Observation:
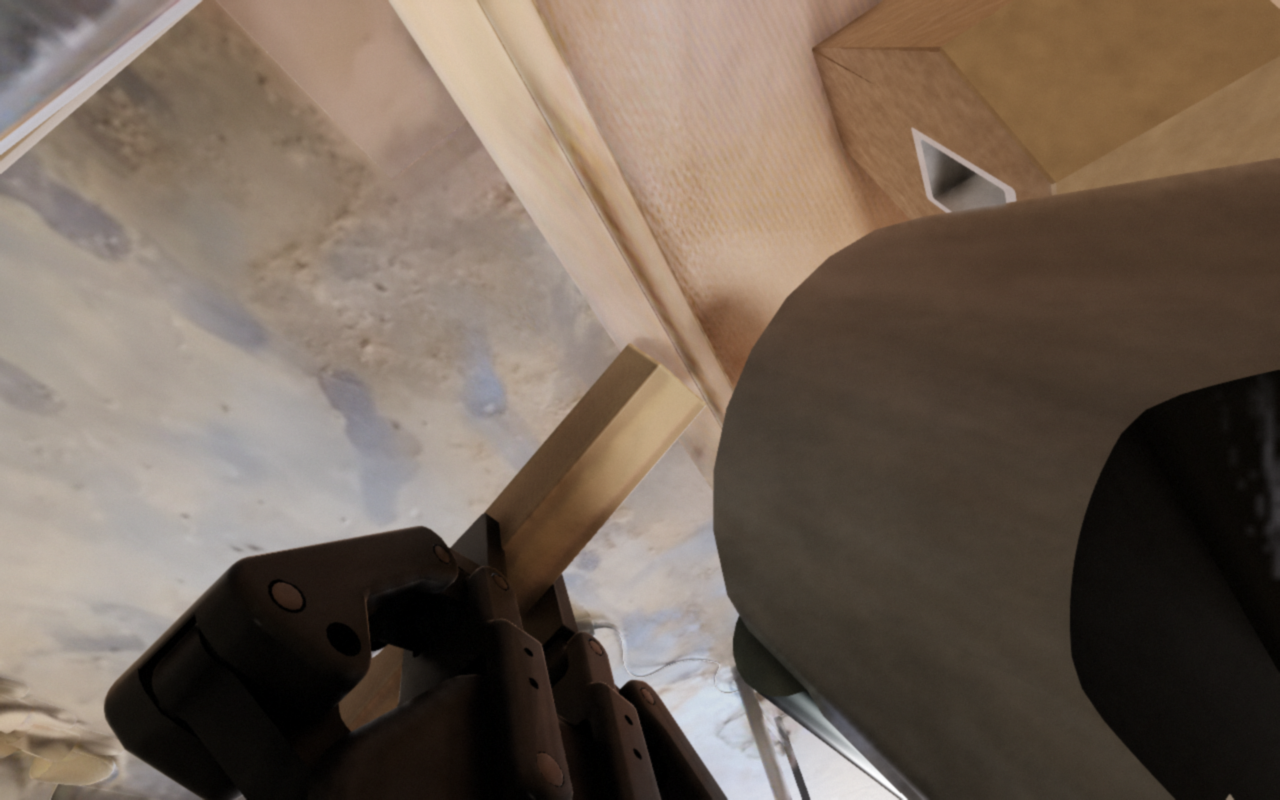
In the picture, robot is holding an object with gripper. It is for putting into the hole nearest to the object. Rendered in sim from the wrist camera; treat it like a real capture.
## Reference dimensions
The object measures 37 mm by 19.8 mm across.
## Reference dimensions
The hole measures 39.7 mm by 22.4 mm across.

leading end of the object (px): (665, 371)
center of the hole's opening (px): (964, 194)
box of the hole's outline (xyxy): [920, 138, 1012, 256]
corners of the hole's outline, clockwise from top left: (920, 138), (1004, 190), (1012, 256), (933, 197)
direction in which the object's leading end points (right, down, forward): [0.65, -0.76, -0.02]
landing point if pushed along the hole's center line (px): (971, 194)
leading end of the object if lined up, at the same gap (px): (666, 368)
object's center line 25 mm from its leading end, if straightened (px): (599, 409)
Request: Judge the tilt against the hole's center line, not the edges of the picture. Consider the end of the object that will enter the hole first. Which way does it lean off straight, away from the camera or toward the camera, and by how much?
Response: Away from the camera, 11°
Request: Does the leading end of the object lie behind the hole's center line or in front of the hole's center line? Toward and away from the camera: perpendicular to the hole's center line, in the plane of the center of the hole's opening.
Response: in front
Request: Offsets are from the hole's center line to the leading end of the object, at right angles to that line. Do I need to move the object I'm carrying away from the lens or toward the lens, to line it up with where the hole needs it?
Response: I need to move it away from the lens.
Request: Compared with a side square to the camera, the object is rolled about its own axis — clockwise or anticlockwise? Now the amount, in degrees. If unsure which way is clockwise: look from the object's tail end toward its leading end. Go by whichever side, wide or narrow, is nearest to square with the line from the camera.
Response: 21° clockwise
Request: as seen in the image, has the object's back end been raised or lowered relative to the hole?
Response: it's been lowered.
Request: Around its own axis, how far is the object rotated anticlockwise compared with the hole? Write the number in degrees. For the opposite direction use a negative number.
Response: +18
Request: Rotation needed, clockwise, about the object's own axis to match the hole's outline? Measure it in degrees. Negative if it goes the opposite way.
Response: +18
